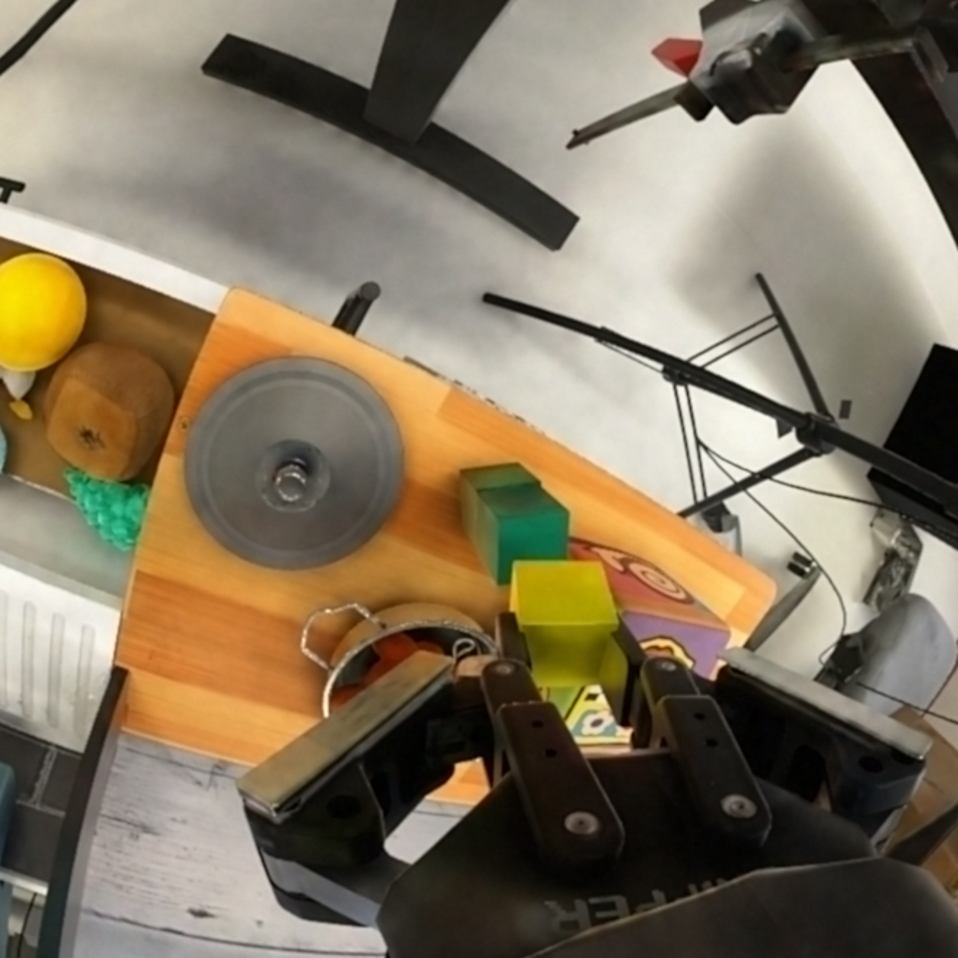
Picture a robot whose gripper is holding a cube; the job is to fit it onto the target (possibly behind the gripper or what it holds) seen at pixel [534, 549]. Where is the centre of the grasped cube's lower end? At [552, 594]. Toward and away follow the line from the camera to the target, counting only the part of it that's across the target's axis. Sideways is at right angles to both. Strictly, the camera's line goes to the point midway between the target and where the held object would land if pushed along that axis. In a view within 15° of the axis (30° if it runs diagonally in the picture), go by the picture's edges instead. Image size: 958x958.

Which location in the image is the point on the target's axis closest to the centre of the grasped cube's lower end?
[564, 585]
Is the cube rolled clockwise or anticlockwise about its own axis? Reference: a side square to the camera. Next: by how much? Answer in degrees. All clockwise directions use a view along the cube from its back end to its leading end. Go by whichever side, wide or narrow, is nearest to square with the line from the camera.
clockwise, 14°
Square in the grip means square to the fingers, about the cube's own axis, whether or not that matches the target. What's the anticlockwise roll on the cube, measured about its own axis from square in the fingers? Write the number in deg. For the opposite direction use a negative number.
-1
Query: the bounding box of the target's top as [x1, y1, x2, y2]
[496, 510, 571, 587]
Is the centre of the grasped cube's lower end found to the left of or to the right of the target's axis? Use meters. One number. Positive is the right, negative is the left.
-0.0050
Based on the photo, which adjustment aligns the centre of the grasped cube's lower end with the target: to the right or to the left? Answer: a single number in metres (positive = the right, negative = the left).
0.0050
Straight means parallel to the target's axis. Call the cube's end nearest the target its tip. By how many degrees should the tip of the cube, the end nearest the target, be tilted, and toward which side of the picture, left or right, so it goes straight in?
19° to the left
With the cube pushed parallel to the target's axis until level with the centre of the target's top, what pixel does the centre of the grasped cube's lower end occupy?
[524, 557]
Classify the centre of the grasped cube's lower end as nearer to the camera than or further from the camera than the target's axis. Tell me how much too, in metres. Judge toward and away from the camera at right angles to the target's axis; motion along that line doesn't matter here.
0.0000 m
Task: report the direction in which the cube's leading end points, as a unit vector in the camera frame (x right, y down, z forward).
[-0.03, -0.66, 0.75]
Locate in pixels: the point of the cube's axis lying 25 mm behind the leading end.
[562, 649]
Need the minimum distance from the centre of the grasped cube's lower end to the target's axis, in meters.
0.0050 m
